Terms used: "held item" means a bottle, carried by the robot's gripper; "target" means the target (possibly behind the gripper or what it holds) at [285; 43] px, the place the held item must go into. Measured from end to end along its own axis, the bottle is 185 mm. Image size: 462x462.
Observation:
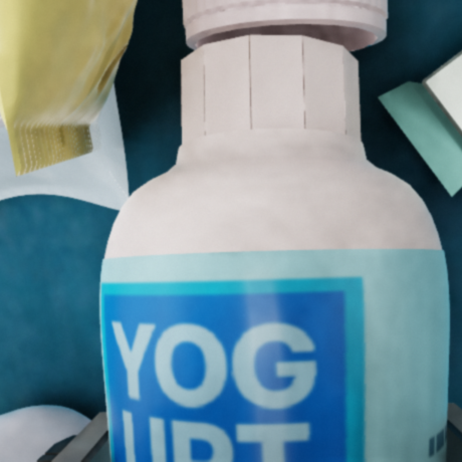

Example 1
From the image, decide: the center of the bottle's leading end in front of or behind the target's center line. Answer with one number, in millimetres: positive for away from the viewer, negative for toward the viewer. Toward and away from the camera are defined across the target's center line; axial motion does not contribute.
-2.7
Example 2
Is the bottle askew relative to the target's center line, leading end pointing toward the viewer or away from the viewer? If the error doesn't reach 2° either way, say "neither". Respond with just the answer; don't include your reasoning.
away
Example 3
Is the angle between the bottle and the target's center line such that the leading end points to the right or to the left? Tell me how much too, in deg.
1° right
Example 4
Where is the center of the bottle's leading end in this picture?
(269, 68)
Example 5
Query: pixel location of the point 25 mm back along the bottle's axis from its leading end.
(272, 189)
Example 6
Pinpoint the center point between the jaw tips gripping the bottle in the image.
(279, 455)
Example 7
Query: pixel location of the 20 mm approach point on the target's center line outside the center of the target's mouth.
(289, 140)
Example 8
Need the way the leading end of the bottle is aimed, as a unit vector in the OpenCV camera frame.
[-0.03, -1.00, 0.09]
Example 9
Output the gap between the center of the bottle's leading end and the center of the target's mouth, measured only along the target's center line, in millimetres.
5.3
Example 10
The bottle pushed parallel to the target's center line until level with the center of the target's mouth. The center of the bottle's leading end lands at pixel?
(268, 41)
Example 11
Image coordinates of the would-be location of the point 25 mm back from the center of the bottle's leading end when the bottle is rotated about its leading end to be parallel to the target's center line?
(273, 190)
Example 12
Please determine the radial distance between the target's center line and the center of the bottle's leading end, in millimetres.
4.6
